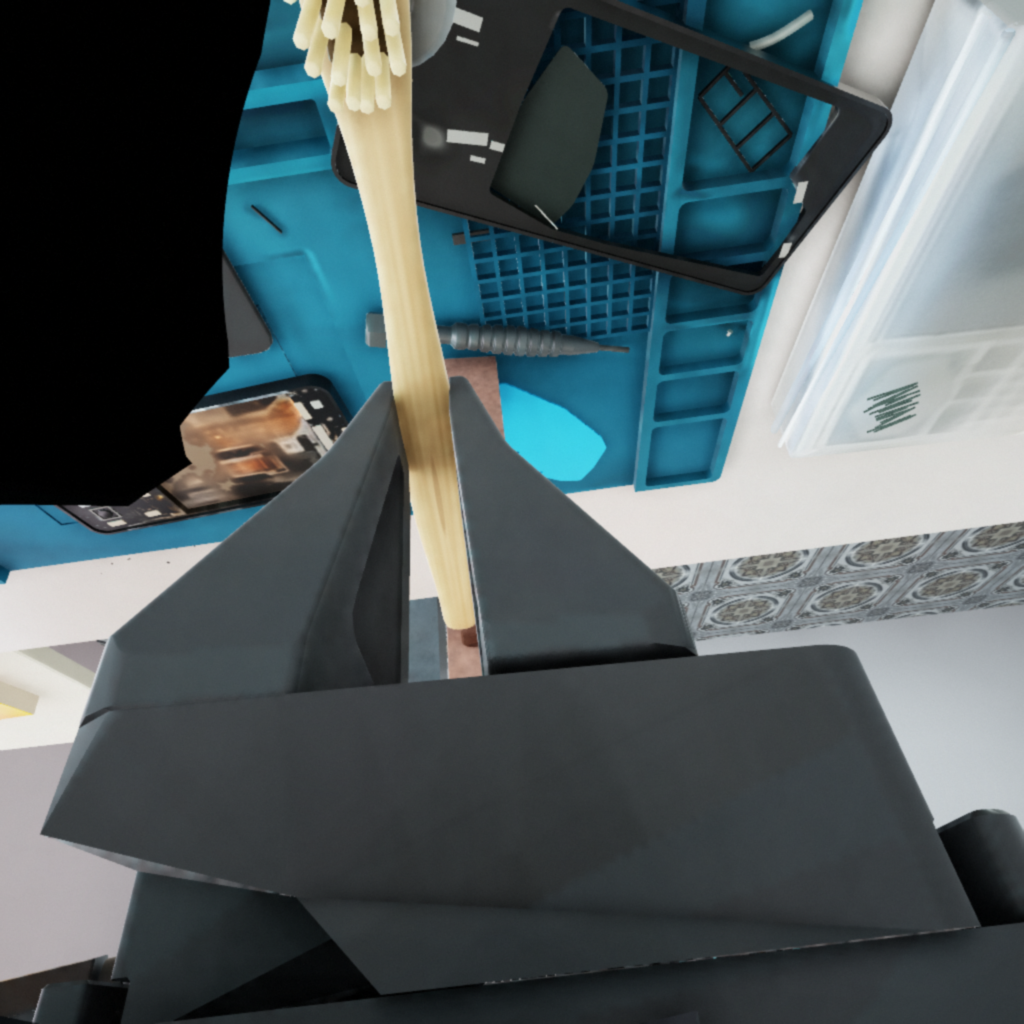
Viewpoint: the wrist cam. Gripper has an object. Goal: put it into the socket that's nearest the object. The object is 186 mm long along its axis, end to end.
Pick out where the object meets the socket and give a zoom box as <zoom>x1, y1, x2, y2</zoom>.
<zoom>420, 540, 540, 660</zoom>
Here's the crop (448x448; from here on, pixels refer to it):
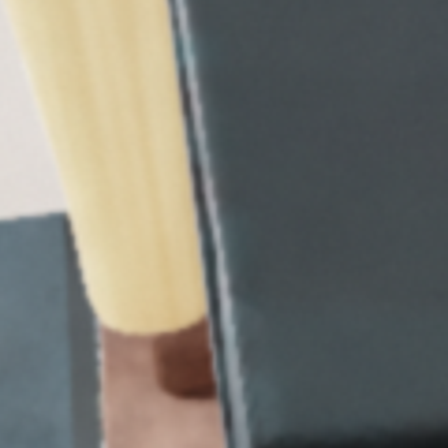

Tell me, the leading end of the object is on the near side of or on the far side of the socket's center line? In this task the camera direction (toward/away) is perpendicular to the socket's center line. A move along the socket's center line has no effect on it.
Far side

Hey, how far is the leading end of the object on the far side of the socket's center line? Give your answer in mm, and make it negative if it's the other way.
1

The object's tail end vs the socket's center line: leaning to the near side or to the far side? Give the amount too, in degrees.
0°

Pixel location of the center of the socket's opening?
(230, 354)

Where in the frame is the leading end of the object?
(155, 320)

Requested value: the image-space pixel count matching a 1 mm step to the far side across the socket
10.8

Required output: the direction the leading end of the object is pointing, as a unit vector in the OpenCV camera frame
[0.00, 0.55, 0.83]

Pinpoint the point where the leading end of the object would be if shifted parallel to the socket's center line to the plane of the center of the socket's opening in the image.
(160, 351)

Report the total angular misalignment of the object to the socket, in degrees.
1°
